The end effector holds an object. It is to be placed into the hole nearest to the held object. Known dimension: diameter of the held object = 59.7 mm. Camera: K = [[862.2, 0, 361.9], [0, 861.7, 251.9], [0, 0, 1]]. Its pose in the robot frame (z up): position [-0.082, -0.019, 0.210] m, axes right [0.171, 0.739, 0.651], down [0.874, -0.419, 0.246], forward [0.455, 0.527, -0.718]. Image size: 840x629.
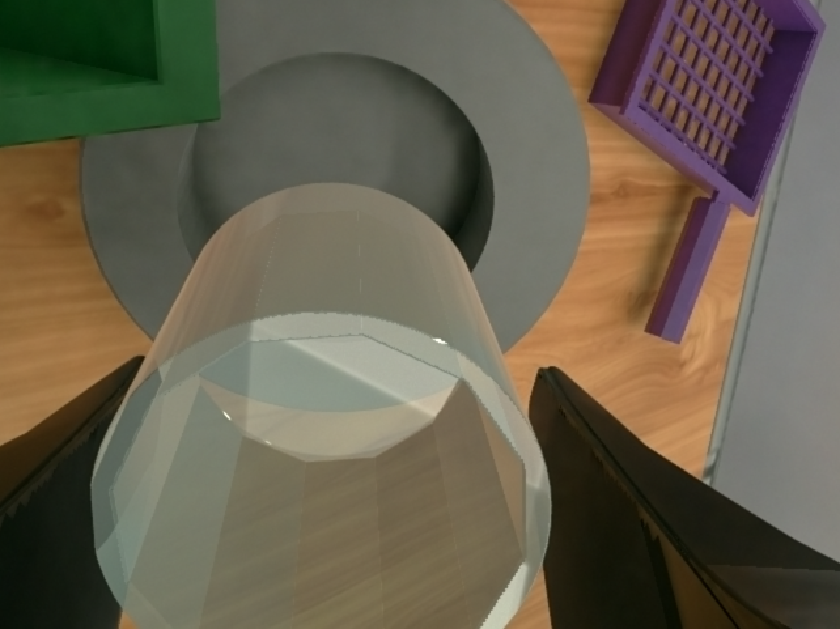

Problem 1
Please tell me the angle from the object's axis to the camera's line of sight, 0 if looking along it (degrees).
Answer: 23
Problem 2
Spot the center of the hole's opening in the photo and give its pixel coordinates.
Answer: (335, 209)
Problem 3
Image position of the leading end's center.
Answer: (331, 326)
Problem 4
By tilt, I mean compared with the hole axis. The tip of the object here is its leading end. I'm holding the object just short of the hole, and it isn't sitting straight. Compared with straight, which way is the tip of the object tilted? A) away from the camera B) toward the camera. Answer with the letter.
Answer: A
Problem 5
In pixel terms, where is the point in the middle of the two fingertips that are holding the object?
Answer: (328, 351)
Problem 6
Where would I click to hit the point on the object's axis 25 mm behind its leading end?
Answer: (328, 382)
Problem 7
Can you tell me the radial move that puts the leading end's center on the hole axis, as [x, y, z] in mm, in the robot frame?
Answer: [-20.2, 3.5, 3.0]
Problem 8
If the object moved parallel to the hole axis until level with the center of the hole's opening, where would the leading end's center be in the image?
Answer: (332, 297)
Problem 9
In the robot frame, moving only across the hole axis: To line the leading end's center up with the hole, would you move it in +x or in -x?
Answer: -x
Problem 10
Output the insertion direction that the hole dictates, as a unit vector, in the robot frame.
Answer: [0.00, 0.65, -0.76]
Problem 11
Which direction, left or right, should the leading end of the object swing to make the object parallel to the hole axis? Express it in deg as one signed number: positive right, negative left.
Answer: 0
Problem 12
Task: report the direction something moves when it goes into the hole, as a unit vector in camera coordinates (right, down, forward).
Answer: [-0.02, -0.46, 0.89]
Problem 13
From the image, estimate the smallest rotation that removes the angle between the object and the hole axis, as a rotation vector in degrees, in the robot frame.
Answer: [2, 7, 6]
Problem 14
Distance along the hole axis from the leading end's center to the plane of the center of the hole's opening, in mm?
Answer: 11.4 mm
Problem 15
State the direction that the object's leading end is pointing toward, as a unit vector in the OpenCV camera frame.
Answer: [-0.02, -0.31, 0.95]
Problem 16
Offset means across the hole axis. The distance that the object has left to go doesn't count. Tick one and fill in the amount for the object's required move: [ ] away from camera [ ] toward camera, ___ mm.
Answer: Toward camera, 20.7 mm
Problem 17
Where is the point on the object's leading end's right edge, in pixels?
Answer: (478, 330)
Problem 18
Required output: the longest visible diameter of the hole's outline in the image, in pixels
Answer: 318
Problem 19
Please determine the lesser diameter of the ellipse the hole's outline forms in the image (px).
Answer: 289
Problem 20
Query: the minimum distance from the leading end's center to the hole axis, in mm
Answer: 20.7
